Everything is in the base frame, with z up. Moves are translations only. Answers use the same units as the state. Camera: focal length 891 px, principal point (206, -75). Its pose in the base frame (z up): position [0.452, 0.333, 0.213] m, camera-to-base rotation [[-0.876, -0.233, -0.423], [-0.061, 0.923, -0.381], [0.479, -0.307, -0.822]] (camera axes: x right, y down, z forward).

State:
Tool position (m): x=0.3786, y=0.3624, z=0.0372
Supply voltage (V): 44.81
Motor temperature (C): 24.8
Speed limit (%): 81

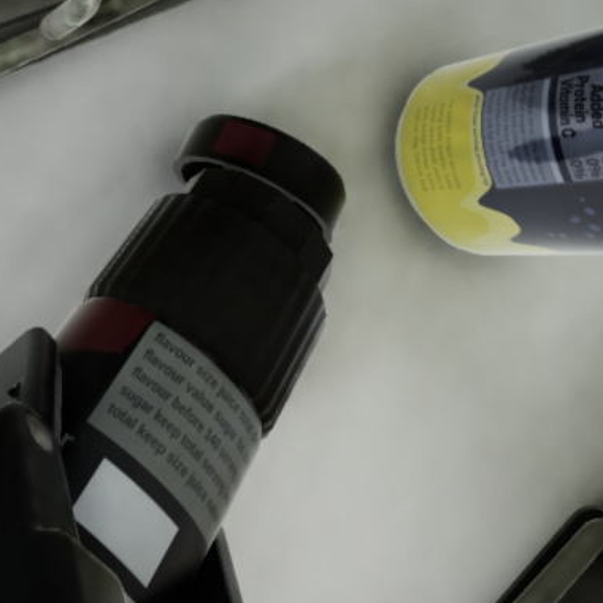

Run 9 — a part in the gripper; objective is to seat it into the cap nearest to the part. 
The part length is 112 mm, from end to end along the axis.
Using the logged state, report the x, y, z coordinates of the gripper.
x=0.3786, y=0.3624, z=0.0372
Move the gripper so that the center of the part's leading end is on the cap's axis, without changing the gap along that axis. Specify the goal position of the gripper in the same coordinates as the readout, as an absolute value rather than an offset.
x=0.3737, y=0.3646, z=0.0182
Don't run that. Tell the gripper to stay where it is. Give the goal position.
x=0.3786, y=0.3624, z=0.0372
